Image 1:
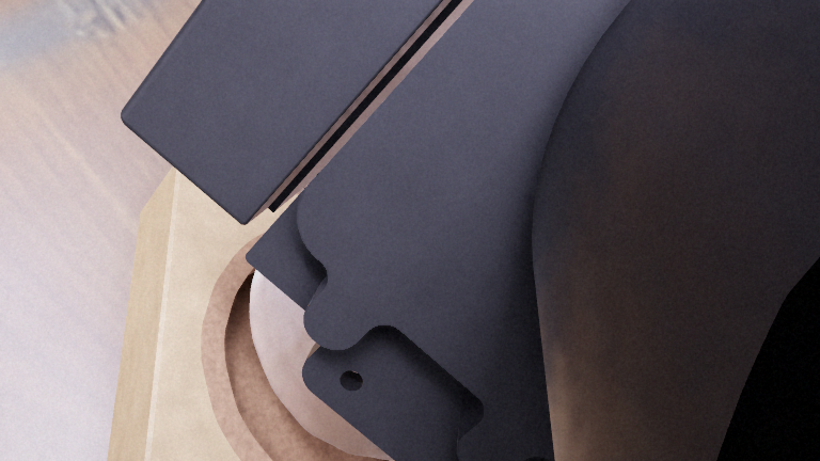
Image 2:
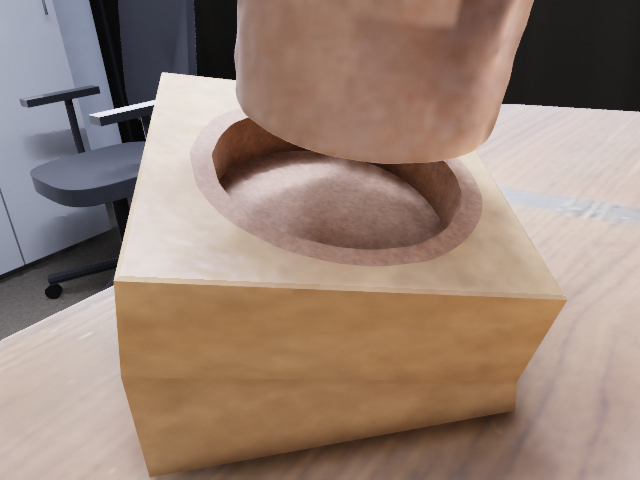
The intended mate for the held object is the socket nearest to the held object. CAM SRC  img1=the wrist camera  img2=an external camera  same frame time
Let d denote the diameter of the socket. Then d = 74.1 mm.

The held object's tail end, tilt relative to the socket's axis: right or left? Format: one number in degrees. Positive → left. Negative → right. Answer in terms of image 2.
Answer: +4
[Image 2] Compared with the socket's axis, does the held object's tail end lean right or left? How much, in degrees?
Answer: left, 4°
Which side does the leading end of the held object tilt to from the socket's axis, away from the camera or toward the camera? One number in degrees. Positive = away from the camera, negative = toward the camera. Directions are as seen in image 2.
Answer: -3
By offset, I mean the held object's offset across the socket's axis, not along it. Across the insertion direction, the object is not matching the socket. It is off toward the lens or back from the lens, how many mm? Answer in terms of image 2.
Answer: Back from the lens, 3.8 mm.
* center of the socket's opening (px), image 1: [349, 359]
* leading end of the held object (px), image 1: [376, 321]
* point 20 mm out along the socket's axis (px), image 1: [389, 335]
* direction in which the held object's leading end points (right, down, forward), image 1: [-0.52, 0.41, 0.75]
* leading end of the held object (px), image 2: [363, 106]
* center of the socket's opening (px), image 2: [338, 167]
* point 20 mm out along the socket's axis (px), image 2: [352, 105]
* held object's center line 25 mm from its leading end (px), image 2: [378, 13]
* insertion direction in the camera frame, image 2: [-0.17, 0.77, 0.62]
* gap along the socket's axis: 18.8 mm
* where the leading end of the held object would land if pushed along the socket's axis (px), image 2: [350, 163]
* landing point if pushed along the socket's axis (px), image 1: [340, 344]
